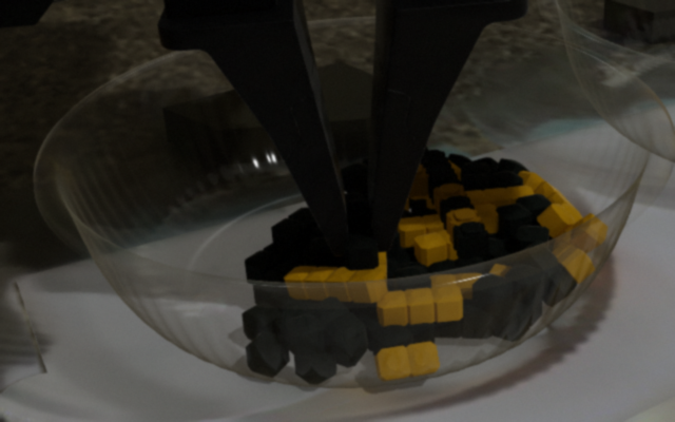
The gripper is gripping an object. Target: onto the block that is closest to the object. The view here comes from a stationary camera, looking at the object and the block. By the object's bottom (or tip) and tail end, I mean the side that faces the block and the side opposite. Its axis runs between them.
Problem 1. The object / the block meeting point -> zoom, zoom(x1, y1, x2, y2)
zoom(310, 200, 430, 320)
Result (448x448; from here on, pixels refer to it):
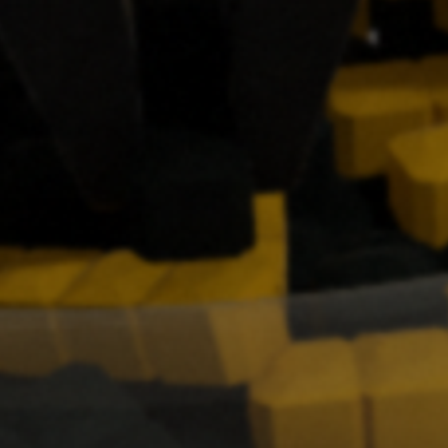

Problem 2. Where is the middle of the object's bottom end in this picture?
[190, 163]

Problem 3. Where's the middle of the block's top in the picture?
[229, 225]

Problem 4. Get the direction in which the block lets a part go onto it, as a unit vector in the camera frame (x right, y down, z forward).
[0.07, 0.87, 0.49]

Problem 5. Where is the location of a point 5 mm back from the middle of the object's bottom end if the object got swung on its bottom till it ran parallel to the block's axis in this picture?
[186, 100]

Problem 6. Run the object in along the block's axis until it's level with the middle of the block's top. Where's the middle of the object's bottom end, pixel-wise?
[196, 249]

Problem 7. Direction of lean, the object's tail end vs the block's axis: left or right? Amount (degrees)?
Left, 1 degree

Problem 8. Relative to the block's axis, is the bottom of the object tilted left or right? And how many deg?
Right, 1 degree

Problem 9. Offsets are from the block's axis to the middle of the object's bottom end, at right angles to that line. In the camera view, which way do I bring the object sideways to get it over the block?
To the right

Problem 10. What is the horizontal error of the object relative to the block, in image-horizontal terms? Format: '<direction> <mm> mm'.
left 2.4 mm

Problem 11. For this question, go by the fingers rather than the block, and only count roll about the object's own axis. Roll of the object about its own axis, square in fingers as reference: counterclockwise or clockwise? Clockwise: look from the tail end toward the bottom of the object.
Clockwise

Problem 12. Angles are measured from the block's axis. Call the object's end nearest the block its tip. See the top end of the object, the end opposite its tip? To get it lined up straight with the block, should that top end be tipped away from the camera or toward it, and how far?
Away from the camera, 4 degrees.

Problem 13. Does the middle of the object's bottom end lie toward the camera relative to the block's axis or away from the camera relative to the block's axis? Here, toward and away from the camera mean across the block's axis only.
Toward
